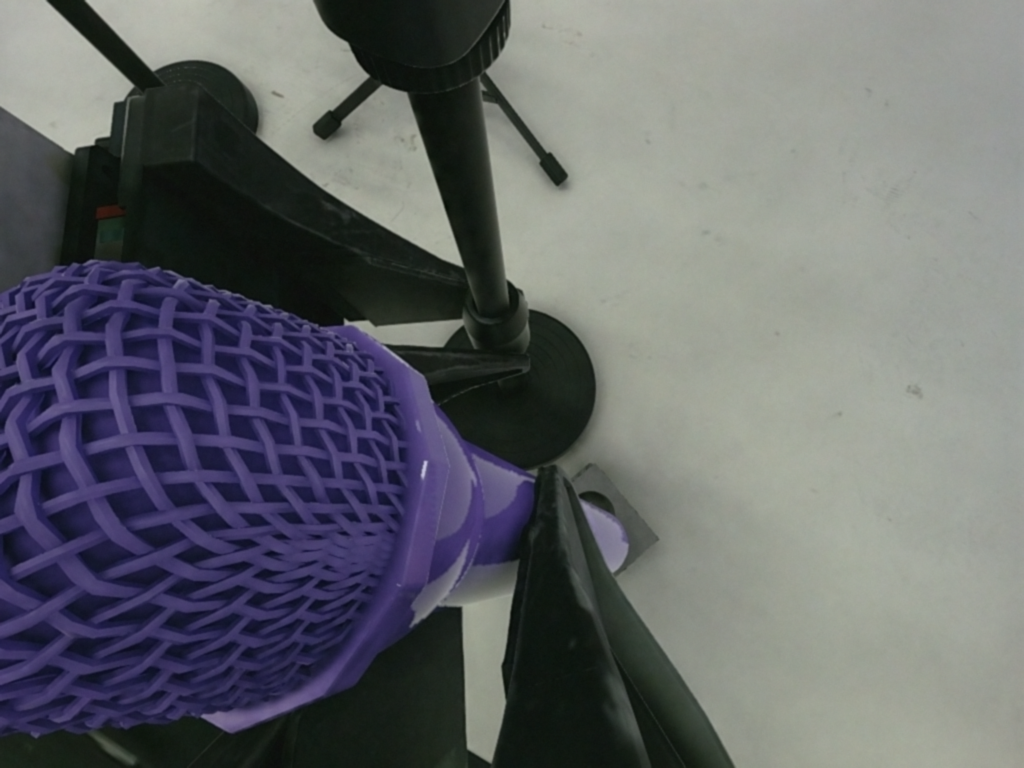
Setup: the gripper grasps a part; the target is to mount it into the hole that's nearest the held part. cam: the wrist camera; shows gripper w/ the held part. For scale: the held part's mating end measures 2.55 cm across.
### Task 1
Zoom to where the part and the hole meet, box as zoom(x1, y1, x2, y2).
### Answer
zoom(510, 470, 680, 640)
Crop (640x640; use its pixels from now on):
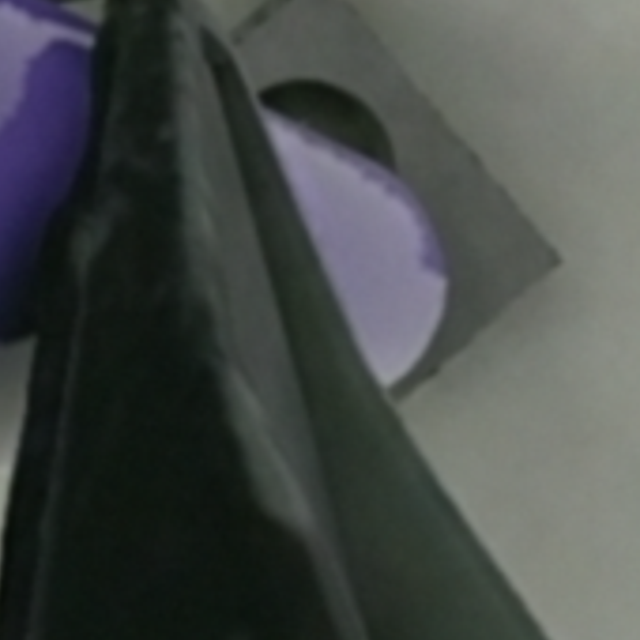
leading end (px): [357, 276]
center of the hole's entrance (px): [307, 169]
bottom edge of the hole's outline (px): [311, 262]
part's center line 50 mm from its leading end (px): [262, 262]
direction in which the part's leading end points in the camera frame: [0.40, 0.35, 0.85]

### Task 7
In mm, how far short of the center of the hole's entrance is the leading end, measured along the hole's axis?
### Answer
Can't tell exactly when looking along the axis: about 0 to 22 mm. A look from the side would help.
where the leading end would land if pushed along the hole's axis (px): [344, 263]

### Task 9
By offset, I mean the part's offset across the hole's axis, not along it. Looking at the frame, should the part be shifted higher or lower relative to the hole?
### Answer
Higher

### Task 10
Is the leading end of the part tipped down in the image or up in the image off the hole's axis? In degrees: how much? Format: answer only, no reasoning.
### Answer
down, 9.3°

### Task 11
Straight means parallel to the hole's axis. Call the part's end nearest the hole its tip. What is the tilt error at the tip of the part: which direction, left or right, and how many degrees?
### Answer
Right, 20.8°

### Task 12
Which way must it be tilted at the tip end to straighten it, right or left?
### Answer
left

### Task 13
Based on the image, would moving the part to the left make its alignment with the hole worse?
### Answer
No

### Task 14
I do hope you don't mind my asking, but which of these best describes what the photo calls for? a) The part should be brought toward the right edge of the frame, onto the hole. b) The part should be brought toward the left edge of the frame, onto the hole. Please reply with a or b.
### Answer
b
